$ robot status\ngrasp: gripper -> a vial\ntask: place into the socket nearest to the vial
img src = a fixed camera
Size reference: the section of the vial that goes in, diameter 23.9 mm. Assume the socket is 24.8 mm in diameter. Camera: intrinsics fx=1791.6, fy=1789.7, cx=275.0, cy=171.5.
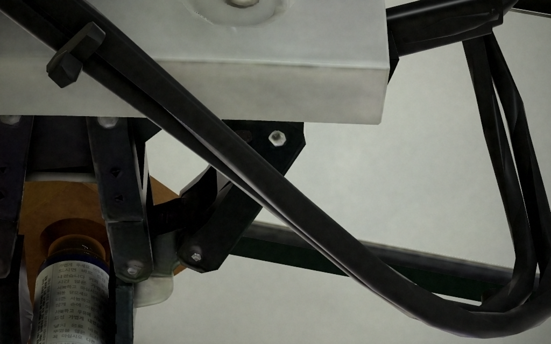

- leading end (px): x=76, y=253
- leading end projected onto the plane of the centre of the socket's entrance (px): x=77, y=243
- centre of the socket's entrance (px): x=77, y=244
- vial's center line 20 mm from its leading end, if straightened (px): x=72, y=301
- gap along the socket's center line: 5 mm
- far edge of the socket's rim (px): x=75, y=270
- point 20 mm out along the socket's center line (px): x=73, y=291
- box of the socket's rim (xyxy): [39, 217, 116, 270]
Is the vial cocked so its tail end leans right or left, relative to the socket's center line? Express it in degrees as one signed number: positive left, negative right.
0
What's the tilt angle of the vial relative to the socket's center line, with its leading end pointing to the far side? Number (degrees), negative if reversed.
0
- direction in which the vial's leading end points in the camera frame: [-0.02, -0.70, 0.71]
